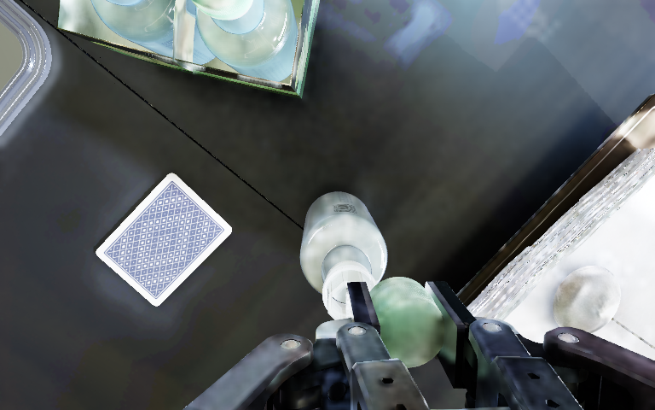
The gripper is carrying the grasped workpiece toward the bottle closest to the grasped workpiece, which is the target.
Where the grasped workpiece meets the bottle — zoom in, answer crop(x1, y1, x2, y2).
crop(310, 180, 530, 400)
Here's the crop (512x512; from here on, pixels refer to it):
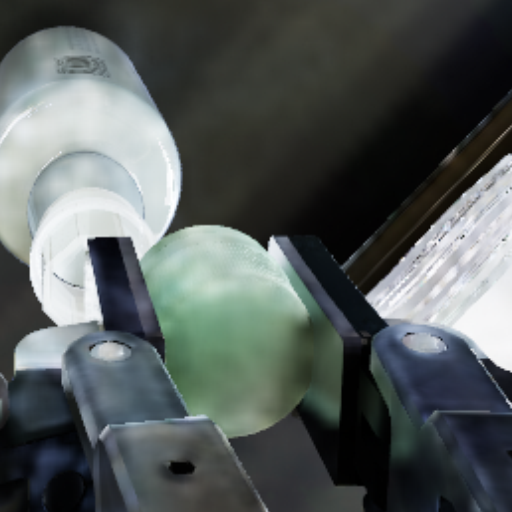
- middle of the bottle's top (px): [99, 289]
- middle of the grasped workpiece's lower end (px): [203, 299]
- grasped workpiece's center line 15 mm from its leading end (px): [224, 343]
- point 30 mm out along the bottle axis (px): [113, 370]
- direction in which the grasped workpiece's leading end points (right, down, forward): [-0.05, -0.20, 0.98]
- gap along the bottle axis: 14.8 mm
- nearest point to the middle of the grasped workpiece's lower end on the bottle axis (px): [105, 326]
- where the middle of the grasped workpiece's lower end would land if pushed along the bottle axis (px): [189, 264]
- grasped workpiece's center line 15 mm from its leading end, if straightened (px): [221, 340]
